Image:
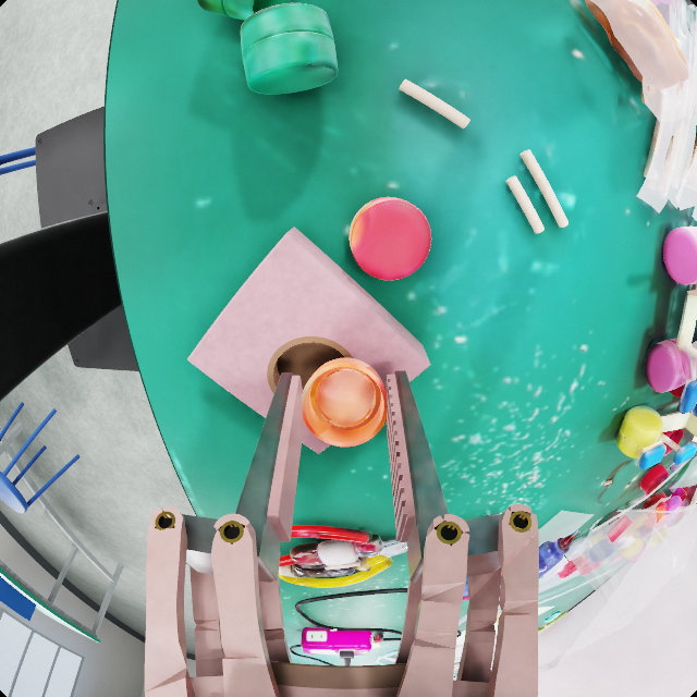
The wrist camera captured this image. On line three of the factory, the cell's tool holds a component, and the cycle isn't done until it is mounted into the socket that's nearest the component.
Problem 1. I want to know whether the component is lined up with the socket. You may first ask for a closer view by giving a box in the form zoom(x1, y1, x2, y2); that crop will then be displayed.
zoom(200, 310, 460, 570)
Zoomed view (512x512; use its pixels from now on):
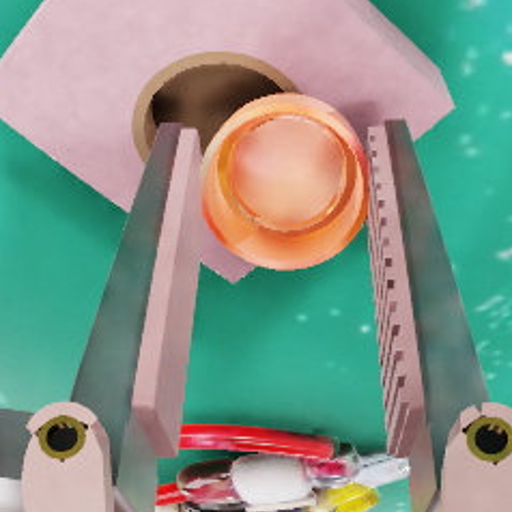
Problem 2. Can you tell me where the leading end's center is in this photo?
[287, 169]
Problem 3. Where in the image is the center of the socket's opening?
[221, 133]
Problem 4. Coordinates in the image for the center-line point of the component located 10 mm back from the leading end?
[286, 181]
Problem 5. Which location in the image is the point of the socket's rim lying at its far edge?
[218, 196]
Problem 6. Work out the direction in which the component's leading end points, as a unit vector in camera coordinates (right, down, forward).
[0.00, -0.10, 1.00]
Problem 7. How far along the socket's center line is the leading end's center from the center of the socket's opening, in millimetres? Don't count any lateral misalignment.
7.1 mm
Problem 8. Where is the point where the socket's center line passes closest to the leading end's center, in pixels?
[218, 152]
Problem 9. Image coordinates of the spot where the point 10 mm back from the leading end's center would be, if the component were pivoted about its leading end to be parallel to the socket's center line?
[286, 199]
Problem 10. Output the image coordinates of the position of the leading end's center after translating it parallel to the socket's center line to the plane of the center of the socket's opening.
[287, 150]
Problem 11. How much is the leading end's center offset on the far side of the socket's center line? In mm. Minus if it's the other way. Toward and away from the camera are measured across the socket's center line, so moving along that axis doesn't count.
2.9
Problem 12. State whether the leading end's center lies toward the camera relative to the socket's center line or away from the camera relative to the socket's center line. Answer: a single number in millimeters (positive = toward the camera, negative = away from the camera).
-2.9
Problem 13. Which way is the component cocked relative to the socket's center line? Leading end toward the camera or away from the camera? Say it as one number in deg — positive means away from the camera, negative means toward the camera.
22
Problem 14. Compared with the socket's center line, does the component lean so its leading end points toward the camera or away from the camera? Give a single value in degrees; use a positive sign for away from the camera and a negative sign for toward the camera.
22
